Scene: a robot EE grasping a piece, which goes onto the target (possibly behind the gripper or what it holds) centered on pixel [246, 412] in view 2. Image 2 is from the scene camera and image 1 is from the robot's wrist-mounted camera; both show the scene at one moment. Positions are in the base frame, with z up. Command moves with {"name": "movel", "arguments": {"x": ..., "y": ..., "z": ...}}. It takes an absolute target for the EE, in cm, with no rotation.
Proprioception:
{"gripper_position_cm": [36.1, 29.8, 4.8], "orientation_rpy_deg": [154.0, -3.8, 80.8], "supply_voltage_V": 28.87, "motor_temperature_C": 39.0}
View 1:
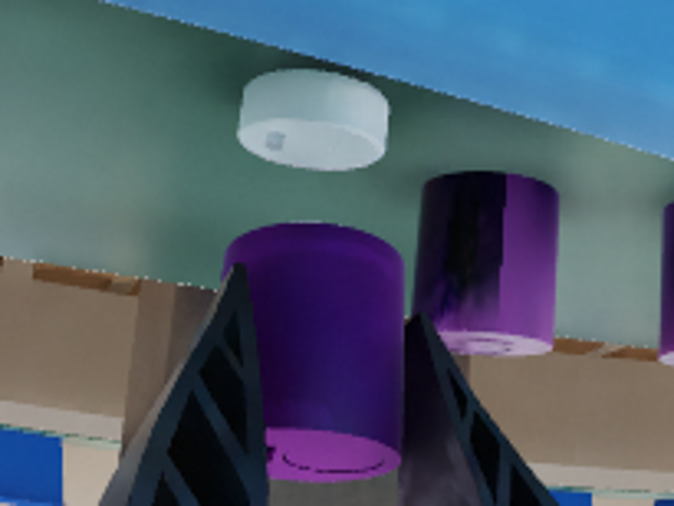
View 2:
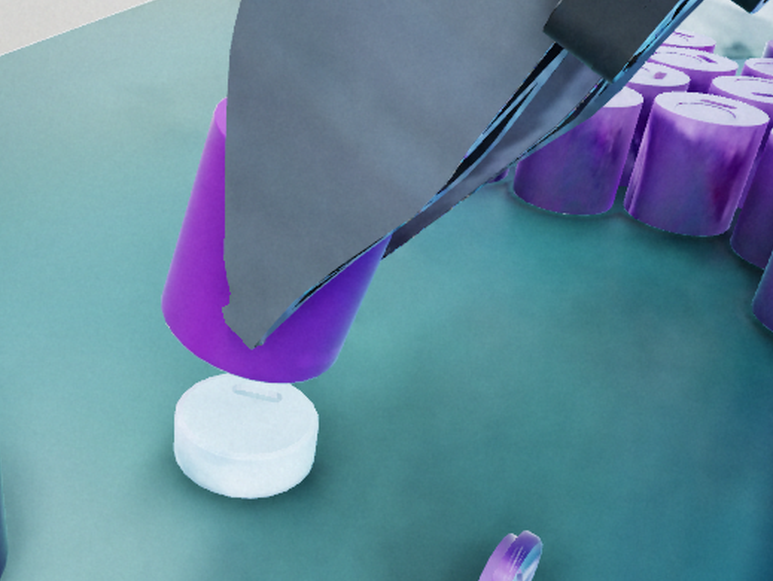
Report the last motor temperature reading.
39.0 C
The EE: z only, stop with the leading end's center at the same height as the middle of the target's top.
{"name": "movel", "arguments": {"x": 36.1, "y": 29.8, "z": 3.0}}
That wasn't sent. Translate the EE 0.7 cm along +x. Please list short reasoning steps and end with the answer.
Now at [36.1, 29.8, 4.8]
Move by [0.7, 0.0, 0.0]
x: 36.1 + 0.7 = 36.8
y: 29.8 + 0.0 = 29.8
z: 4.8 + 0.0 = 4.8
So: {"name": "movel", "arguments": {"x": 36.8, "y": 29.8, "z": 4.8}}
